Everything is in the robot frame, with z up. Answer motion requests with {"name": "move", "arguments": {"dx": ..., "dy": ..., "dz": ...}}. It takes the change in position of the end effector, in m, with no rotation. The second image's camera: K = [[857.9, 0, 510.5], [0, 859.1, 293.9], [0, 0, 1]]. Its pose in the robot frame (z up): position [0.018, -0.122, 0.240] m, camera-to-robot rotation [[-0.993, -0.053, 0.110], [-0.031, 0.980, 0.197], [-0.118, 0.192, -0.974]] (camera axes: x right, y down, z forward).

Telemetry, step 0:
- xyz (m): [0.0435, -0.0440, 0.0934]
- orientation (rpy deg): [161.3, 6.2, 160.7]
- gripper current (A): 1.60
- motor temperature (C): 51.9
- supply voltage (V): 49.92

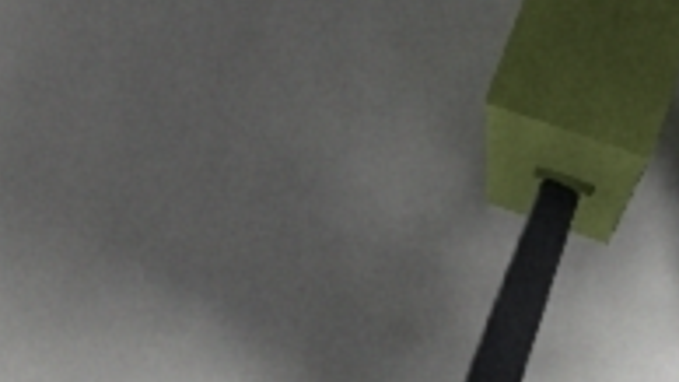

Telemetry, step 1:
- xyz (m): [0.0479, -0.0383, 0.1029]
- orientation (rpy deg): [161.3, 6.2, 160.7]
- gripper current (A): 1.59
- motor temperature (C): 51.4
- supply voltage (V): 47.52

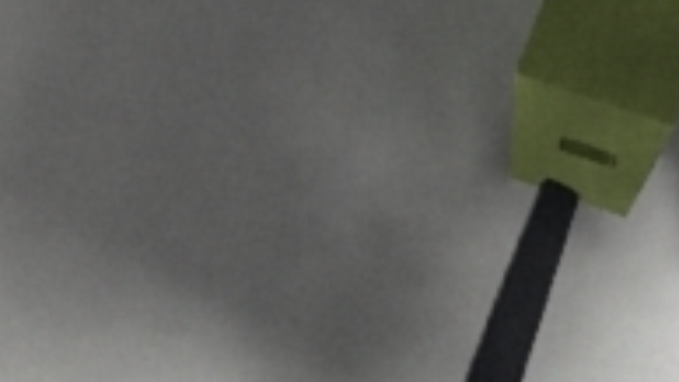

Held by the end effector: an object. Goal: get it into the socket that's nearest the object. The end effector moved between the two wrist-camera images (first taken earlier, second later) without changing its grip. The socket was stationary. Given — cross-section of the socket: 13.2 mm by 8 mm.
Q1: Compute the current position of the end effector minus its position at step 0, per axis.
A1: [0.0044, 0.0057, 0.0095]
